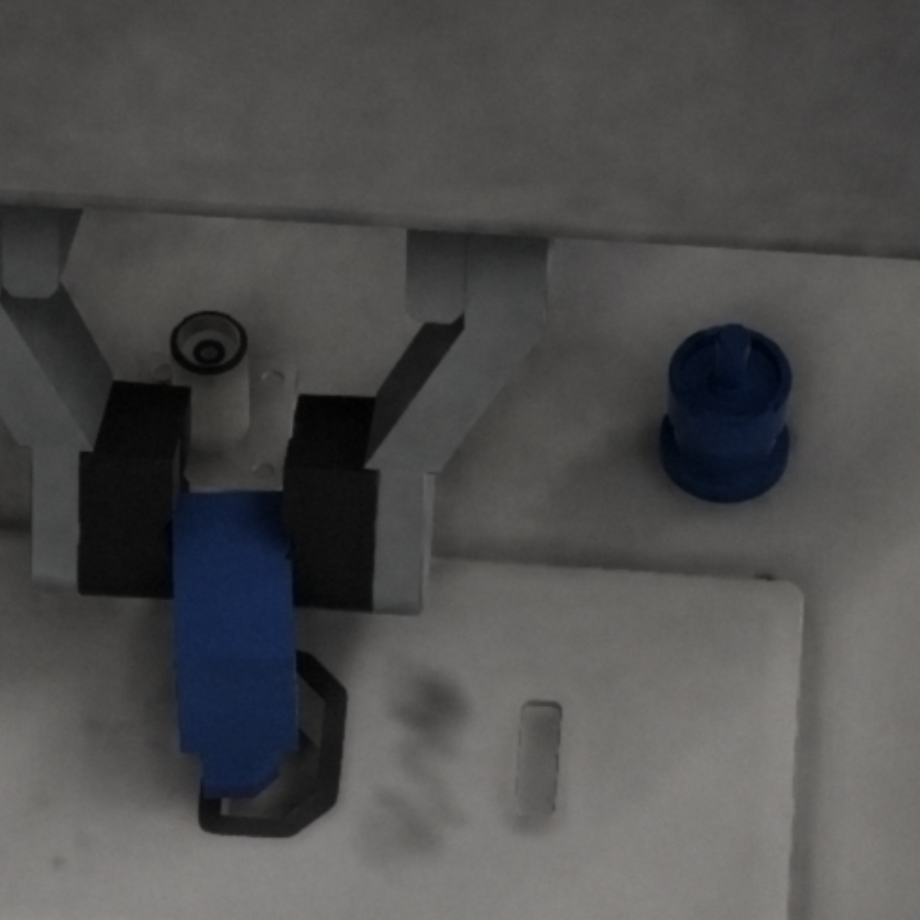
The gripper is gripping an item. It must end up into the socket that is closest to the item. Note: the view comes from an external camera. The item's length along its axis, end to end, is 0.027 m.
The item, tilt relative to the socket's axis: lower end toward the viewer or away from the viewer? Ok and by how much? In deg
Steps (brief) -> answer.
If it were straight, the item would be seen about 31° from end-on
It's seen about 35° from end-on
Its back end leans 35 - 31 = 4° away from the viewer, so its lower end points toward the viewer
Final answer: toward, 4°
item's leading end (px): (239, 728)
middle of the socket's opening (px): (274, 741)
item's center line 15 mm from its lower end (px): (236, 643)
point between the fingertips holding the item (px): (232, 591)
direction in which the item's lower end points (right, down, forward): [0.01, 0.59, 0.81]
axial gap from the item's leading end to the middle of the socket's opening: 3.4 mm
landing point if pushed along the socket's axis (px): (240, 745)
